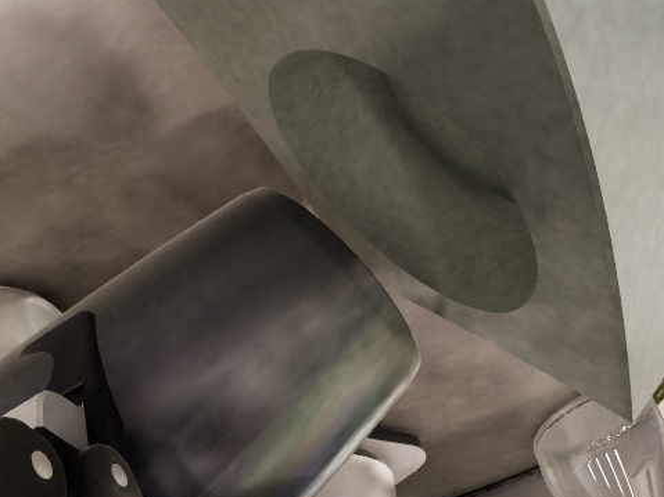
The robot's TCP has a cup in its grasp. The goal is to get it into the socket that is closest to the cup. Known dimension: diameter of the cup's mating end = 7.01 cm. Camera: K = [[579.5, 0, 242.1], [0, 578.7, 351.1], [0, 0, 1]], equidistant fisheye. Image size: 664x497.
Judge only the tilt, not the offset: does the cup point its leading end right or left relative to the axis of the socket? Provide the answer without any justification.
Right
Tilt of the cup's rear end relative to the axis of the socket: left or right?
Left
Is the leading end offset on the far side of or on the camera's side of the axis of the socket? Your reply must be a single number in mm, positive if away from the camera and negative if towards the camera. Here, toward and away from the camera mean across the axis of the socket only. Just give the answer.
22.4
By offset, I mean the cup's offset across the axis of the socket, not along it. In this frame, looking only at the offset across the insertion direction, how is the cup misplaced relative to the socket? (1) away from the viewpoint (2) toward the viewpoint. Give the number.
1
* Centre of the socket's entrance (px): x=393, y=191
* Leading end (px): x=335, y=280
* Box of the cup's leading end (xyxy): [254, 185, 423, 370]
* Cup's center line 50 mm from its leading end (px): x=183, y=417
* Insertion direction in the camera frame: [0.69, -0.72, 0.04]
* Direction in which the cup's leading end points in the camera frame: [0.74, -0.67, 0.02]
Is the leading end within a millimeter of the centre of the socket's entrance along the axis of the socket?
No
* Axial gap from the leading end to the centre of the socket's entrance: 18.0 mm
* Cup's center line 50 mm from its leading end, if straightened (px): x=193, y=428
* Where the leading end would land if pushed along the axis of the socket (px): x=383, y=230
